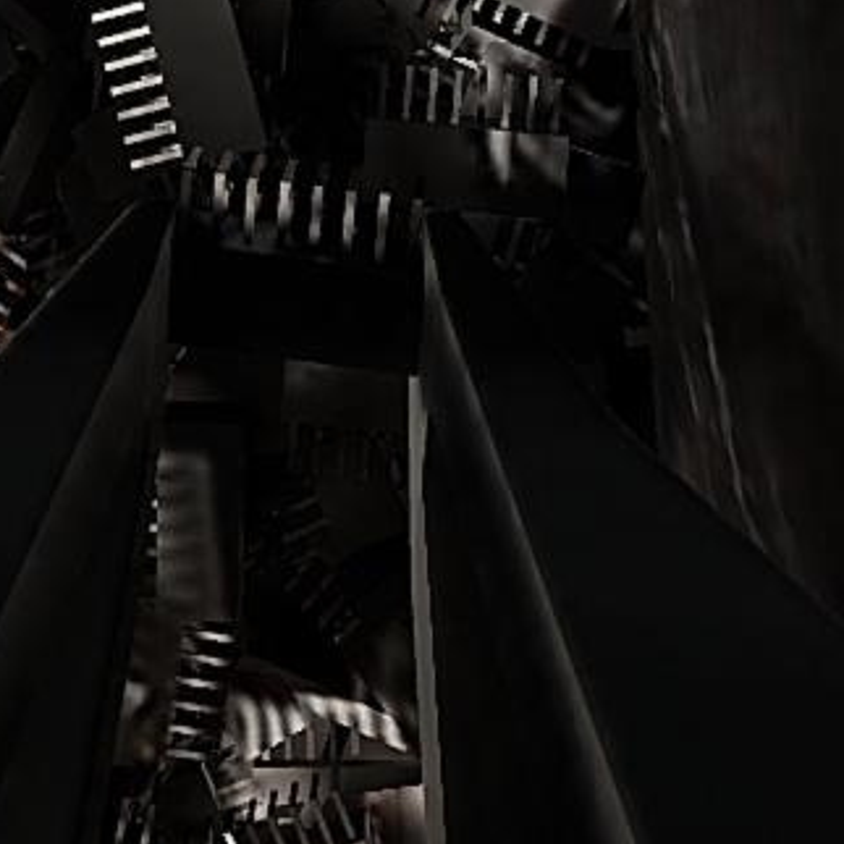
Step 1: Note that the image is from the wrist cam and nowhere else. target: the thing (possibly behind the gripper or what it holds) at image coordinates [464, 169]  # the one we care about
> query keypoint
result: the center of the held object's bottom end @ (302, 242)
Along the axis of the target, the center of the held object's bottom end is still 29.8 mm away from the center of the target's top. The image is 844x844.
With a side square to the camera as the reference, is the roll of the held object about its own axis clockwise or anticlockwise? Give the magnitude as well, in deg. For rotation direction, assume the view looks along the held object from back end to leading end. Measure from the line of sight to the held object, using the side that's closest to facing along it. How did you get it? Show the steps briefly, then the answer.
Across its leading end, its midline runs from (176, 226) to (431, 259)
Square to the camera, that would run from (179, 203) to (426, 282)
So it's rolled about 11° anticlockwise
Answer: anticlockwise, 11°

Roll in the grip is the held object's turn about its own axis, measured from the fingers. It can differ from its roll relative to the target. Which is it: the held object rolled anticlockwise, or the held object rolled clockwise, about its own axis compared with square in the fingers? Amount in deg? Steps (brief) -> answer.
Across its leading end, its midline runs from (176, 226) to (431, 259)
Square in the fingers, that would run from (175, 228) to (431, 257)
So it's rolled about 1° clockwise
Answer: clockwise, 1°

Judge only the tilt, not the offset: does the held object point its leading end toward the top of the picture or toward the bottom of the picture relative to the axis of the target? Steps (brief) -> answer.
Leading end at (302, 242)
10 mm back along its center line: (281, 312)
If it were straight, that would be at (291, 288)
The difference has a component of 24.7 px toward the bottom of the picture
At about 13.84 px/mm, that's 24.7 / 13.84 = 1.8 mm
Its back end leans asin(1.8 / 10) = 10° that way, so its leading end points toward the top of the picture
Answer: up

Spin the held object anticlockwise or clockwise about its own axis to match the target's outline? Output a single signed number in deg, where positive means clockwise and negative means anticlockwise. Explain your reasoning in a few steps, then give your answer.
Across its leading end, its midline runs from (176, 226) to (431, 259)
Matched to the target, that would run from (175, 228) to (431, 257)
So it's rolled about 1° clockwise
Answer: -1
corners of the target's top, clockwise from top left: (366, 117), (570, 135), (563, 221), (359, 202)
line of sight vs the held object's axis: 30°
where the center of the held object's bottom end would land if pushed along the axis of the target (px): (327, 145)
